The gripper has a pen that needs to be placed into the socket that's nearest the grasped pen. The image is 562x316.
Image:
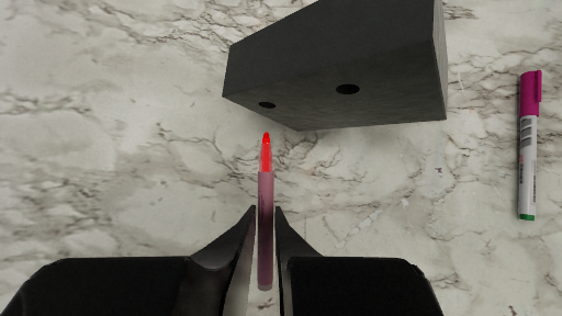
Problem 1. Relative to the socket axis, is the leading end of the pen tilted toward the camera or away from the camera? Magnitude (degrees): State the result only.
toward, 9 deg
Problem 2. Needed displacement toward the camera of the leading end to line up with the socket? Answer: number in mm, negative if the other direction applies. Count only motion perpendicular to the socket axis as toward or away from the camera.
0.1
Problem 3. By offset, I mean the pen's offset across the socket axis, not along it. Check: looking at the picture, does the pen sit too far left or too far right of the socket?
Too far right
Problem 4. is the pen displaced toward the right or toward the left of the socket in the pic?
toward the right
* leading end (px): (266, 131)
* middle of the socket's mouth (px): (267, 105)
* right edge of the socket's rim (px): (275, 106)
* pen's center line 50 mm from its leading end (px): (265, 207)
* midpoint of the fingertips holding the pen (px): (265, 202)
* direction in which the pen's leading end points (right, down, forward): [0.01, -1.00, -0.04]
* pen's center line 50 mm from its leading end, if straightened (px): (255, 209)
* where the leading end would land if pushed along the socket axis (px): (269, 105)
